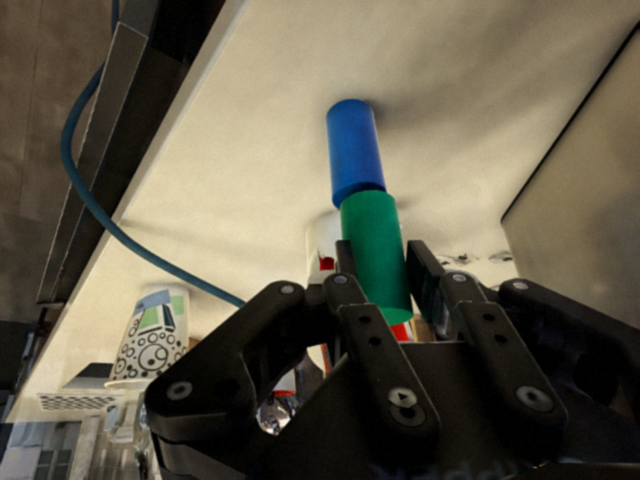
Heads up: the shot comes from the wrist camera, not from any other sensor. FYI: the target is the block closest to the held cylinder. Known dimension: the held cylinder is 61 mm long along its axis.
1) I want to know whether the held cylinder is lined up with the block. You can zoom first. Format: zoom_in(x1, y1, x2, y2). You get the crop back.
zoom_in(270, 150, 460, 340)
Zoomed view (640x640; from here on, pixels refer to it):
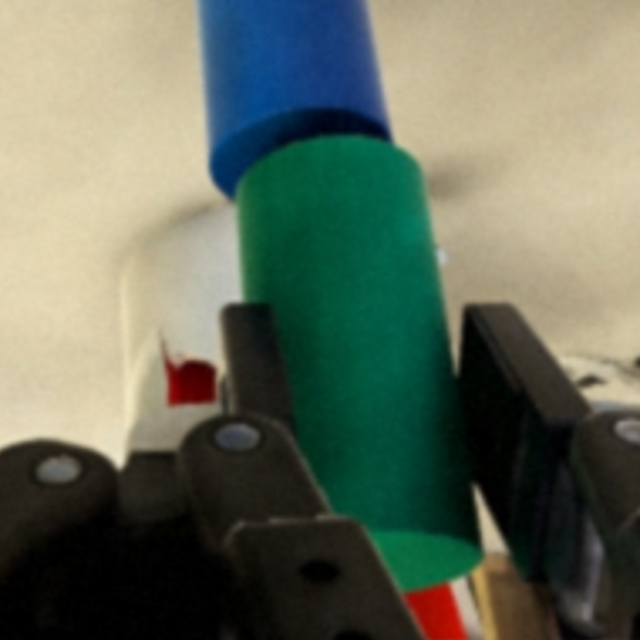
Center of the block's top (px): (301, 164)
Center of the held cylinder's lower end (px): (328, 189)
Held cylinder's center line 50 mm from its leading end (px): (363, 492)
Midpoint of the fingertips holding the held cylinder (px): (354, 369)
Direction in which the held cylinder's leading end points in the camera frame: [-0.03, -0.88, 0.48]
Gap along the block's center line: 5 mm
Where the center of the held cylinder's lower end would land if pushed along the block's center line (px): (325, 161)
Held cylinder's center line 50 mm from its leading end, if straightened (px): (370, 493)
